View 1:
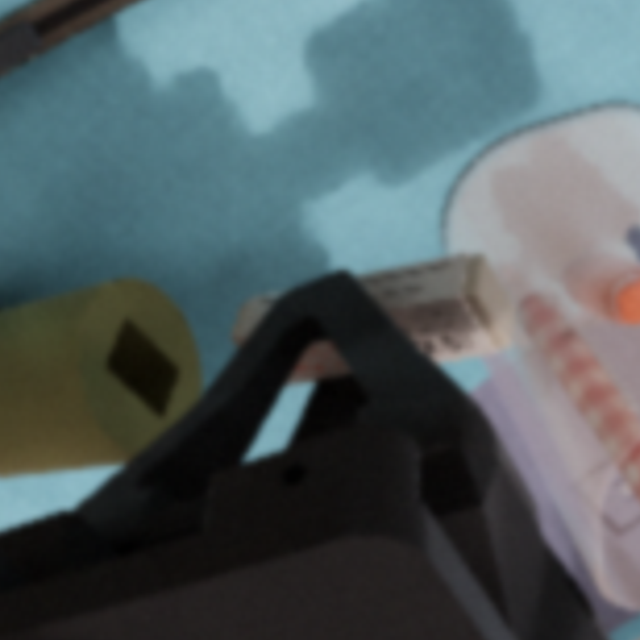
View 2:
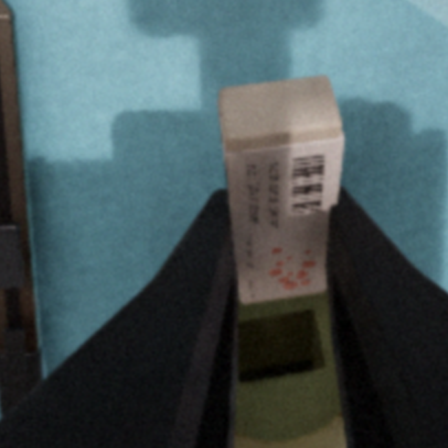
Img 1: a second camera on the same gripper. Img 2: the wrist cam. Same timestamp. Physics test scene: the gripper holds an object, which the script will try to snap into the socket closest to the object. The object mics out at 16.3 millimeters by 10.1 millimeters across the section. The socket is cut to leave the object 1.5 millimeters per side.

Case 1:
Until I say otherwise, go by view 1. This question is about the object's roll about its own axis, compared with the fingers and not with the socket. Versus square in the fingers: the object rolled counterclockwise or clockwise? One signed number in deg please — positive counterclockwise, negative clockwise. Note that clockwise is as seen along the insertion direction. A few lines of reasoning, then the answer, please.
Across its leading end, its midline runs from (249, 363) to (261, 325)
Square in the fingers, that would run from (248, 361) to (263, 327)
So it's rolled about 7° counterclockwise
Answer: 7
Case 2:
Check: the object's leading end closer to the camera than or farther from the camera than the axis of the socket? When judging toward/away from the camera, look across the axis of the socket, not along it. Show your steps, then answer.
View 1: leading end at (255, 344), socket at (144, 368)
View 2: leading end at (280, 276), socket at (275, 345)
Let g be the gap along the axis, d the offset away from view 1's camera, and s the offset downward in view 1
s ≈ -0.4 mm
In view 1 it looks 22.2 mm out along the axis: 0.75 g + 0.66 d = 22.2
In view 2 it looks 1.8 mm across the axis (right is positive): 0.66 d + 0.75 s = 1.8
Solving: g = 26.8 mm, d = 3.2 mm
Answer: farther
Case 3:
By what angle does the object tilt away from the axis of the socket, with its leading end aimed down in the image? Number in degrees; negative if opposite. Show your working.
Leading end at (255, 344)
50 mm back along its center line: (493, 301)
If it were straight, that would be at (490, 296)
The difference has a component of 5.5 px down in the image
At about 5.84 px/mm, that's 5.5 / 5.84 = 0.9 mm
Its rear end leans asin(0.9 / 50) = 1° that way, so its leading end points up in the image
Answer: -1
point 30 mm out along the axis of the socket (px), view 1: (260, 345)
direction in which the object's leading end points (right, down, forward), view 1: [-0.81, 0.17, 0.57]
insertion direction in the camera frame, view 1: [-0.79, 0.19, 0.58]
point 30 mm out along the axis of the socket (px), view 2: (270, 282)
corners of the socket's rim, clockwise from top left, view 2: (227, 323), (313, 308), (326, 367), (235, 384)
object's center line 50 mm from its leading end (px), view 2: (279, 108)
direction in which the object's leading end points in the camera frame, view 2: [0.01, 0.66, 0.75]
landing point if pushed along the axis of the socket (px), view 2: (283, 332)
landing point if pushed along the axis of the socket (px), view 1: (153, 364)
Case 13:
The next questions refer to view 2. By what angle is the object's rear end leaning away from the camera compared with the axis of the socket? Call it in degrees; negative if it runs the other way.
0
